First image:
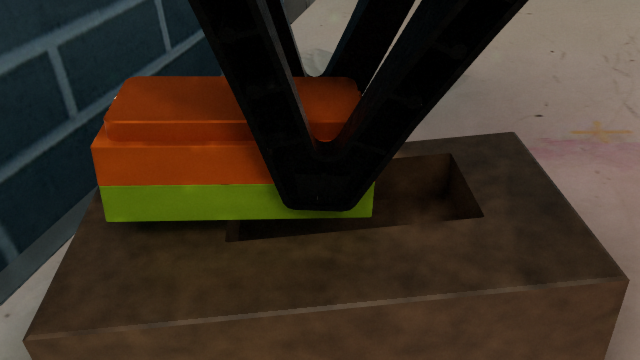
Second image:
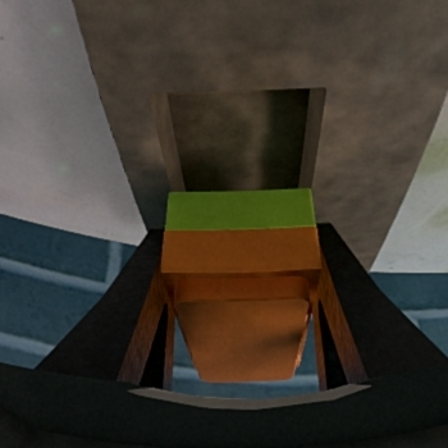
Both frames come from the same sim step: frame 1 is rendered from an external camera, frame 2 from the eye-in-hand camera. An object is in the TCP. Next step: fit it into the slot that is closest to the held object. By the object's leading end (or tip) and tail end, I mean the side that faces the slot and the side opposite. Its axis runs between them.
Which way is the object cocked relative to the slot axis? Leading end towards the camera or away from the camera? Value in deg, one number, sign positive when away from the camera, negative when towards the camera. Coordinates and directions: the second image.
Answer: 6
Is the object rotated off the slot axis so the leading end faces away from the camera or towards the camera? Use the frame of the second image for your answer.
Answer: Away
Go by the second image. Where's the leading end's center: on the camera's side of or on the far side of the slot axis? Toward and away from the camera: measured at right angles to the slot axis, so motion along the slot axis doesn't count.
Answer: Far side
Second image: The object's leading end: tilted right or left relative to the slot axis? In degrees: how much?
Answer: 0°
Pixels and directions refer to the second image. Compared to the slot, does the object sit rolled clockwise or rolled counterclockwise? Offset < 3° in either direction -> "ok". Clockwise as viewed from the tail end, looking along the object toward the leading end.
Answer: ok
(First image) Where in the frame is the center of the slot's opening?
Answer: (348, 193)
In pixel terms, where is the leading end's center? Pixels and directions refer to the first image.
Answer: (244, 184)
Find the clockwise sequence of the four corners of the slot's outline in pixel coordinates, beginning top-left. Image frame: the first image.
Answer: (233, 173), (450, 152), (485, 217), (224, 242)
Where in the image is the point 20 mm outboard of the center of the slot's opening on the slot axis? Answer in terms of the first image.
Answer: (345, 127)
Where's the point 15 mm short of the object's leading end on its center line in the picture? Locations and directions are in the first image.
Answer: (241, 133)
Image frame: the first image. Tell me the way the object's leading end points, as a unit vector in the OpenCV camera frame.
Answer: [-0.03, 0.84, 0.54]
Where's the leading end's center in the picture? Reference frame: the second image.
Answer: (243, 264)
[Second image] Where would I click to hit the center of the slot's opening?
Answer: (241, 191)
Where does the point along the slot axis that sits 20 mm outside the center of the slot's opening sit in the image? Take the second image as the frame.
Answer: (243, 273)
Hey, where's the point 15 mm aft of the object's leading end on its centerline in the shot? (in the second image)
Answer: (244, 314)
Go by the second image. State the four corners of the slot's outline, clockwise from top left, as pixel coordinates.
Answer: (148, 92), (327, 87), (300, 249), (187, 253)
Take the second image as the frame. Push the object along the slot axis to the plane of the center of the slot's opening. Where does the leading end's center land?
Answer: (242, 245)
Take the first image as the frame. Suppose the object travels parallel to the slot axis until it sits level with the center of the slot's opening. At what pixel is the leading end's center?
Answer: (247, 202)
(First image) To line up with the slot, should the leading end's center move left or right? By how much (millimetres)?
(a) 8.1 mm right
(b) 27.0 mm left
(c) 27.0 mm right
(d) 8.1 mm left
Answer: c
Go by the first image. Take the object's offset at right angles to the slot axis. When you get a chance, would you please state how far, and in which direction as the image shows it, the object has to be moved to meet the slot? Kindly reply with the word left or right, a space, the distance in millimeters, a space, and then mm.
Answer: right 27.0 mm
